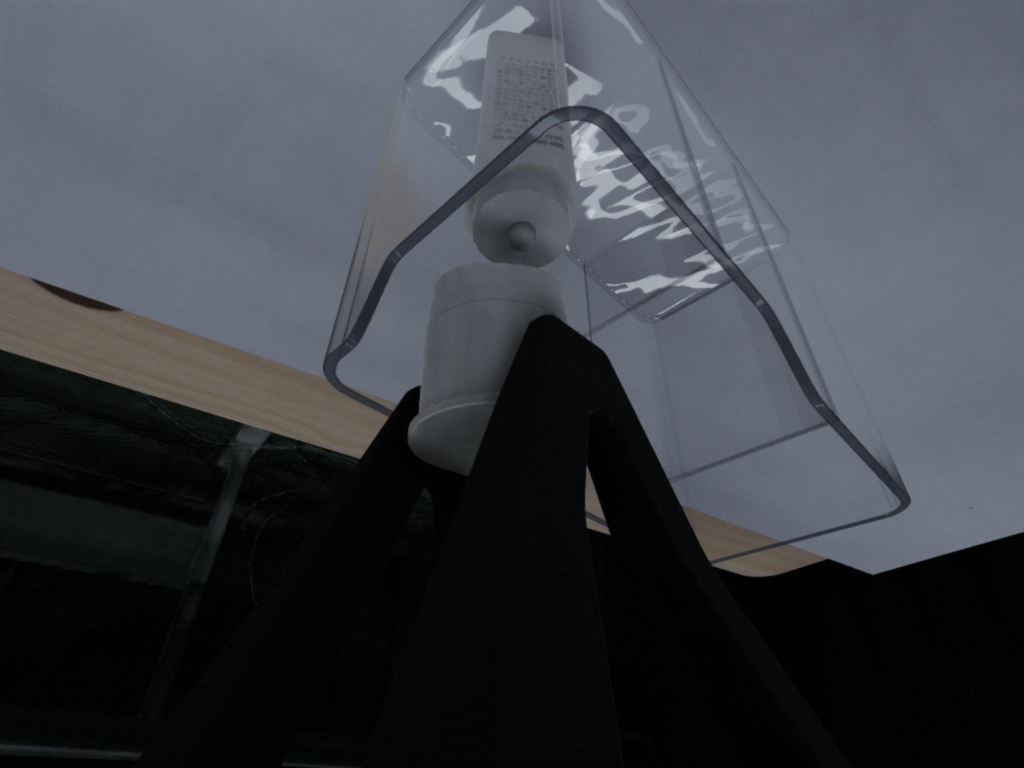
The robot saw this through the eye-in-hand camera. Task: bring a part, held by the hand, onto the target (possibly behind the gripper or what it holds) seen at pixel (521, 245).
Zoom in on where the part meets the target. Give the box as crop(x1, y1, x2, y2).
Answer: crop(310, 200, 580, 470)
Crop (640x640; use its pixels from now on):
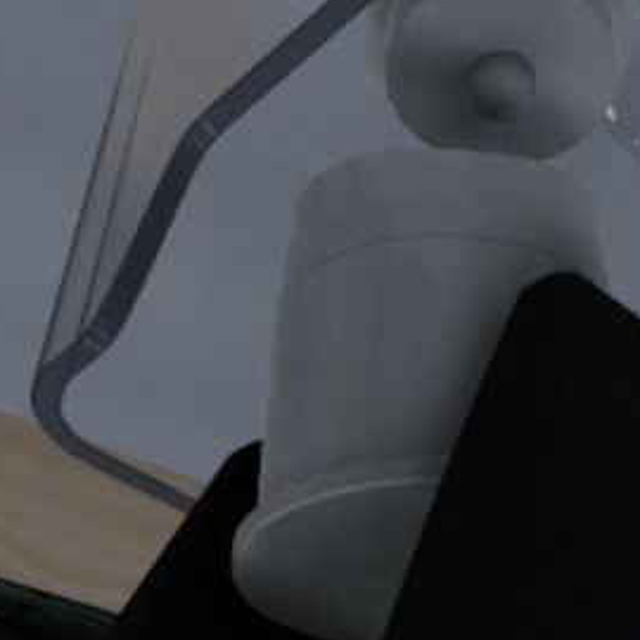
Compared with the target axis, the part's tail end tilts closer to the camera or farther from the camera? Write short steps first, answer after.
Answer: If it were straight, the part would be seen about 45° from end-on
It's seen about 52° from end-on
Its tail end leans 52 - 45 = 7° farther from the camera, so its leading end points closer to the camera
=> Farther
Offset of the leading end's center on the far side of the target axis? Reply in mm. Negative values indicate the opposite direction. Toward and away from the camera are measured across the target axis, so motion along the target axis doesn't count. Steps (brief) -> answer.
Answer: Leading end at (443, 254), target at (501, 108)
Gap along the axis ≈ 16.1 mm
Pushed straight on, it lands at (449, 112)
Its miss has a component of 4.4 px farther from the camera
Scale that way ≈ 9.94 px/mm
Offset = 4.4 / 9.94 = 0.4 mm
=> 0.4
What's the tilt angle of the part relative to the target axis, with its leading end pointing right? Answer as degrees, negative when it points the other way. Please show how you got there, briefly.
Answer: Leading end at (443, 254)
10 mm back along its center line: (444, 368)
If it were straight, that would be at (439, 358)
The difference has a component of 4.4 px right
At about 14.48 px/mm, that's 4.4 / 14.48 = 0.3 mm
Its tail end leans asin(0.3 / 10) = 2° that way, so its leading end points left
=> -2
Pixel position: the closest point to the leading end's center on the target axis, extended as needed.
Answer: (500, 251)
